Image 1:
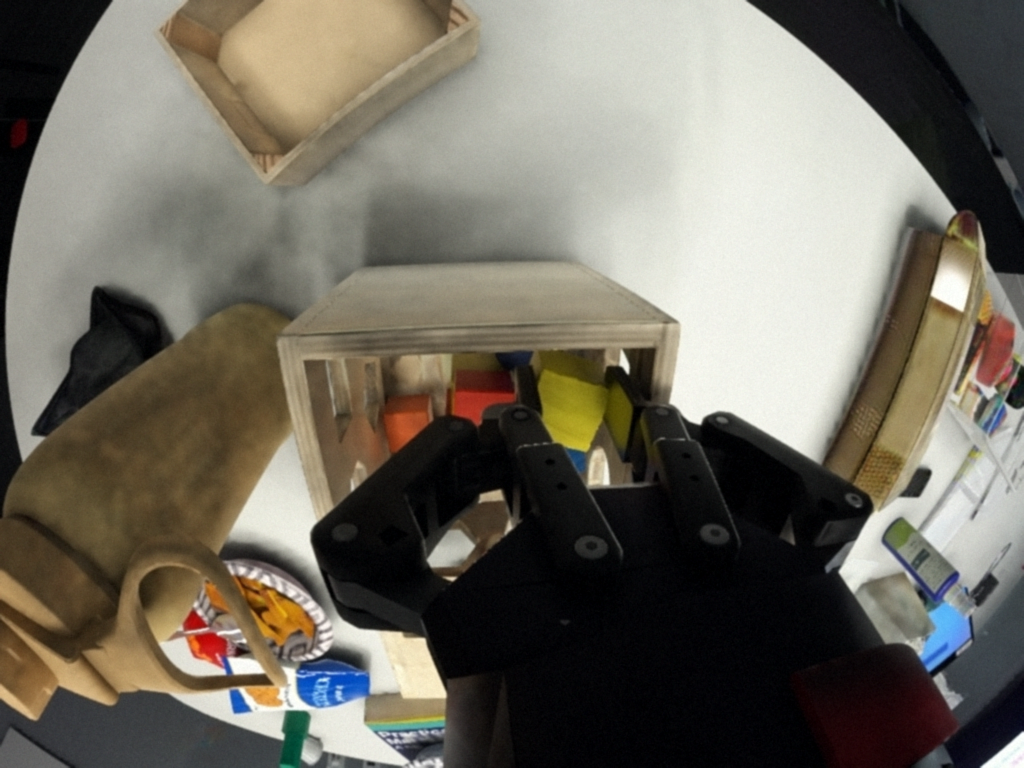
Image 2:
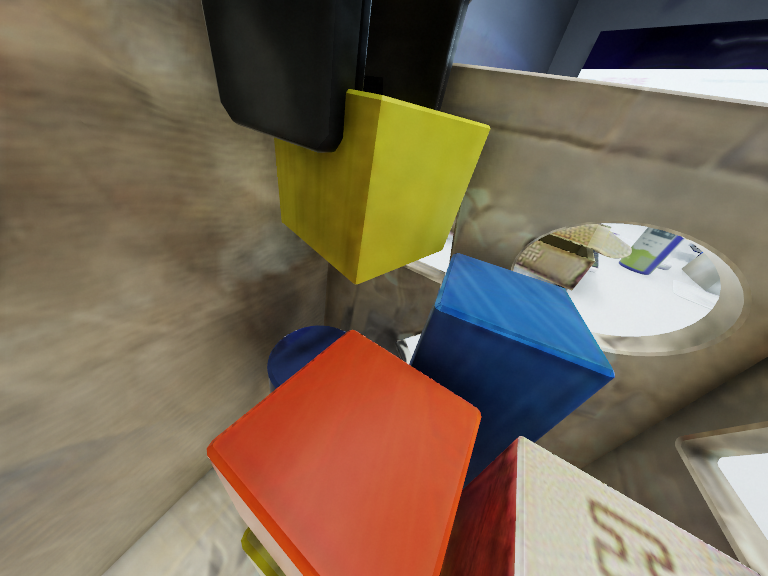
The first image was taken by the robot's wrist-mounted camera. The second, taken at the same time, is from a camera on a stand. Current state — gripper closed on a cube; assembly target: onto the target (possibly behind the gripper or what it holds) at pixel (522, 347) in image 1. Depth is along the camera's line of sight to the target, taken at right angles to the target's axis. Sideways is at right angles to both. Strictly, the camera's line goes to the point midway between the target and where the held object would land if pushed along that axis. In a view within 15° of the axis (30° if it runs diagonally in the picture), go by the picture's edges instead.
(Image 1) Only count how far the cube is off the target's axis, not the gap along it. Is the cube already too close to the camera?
No

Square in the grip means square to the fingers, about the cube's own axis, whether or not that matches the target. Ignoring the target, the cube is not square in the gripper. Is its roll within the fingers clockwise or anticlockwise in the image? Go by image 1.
Clockwise

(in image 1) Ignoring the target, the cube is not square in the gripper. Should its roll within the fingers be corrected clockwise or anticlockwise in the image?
Anticlockwise

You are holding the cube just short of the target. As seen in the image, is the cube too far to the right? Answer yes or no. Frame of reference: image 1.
Yes

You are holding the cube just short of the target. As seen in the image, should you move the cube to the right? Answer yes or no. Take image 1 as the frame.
No

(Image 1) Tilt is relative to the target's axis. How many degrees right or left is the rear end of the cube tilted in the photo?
4.1° left.

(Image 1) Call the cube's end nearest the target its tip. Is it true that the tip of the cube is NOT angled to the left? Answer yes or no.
yes

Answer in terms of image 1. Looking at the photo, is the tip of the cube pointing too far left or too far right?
It's pointing too far right.
